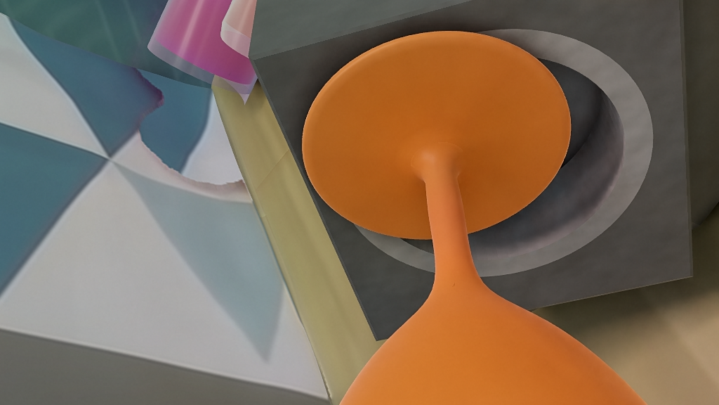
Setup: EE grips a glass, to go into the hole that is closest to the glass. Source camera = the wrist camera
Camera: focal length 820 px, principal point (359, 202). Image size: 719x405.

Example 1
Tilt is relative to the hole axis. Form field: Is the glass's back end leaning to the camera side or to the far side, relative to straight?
The back end leans 3° to the far side.
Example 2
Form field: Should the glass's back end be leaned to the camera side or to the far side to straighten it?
The back end should be leaned 3° to the camera side.
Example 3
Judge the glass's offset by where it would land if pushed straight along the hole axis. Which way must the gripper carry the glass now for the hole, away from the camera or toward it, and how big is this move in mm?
Away from the camera, 15.9 mm.
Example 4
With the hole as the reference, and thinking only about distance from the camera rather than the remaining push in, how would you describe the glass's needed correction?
Further from the camera
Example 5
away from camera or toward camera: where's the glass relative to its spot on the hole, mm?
toward camera, 15.9 mm
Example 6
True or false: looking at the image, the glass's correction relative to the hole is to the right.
True
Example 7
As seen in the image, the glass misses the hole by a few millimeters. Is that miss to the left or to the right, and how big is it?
To the left, 14.9 mm
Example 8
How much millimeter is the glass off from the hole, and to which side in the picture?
14.9 mm to the left
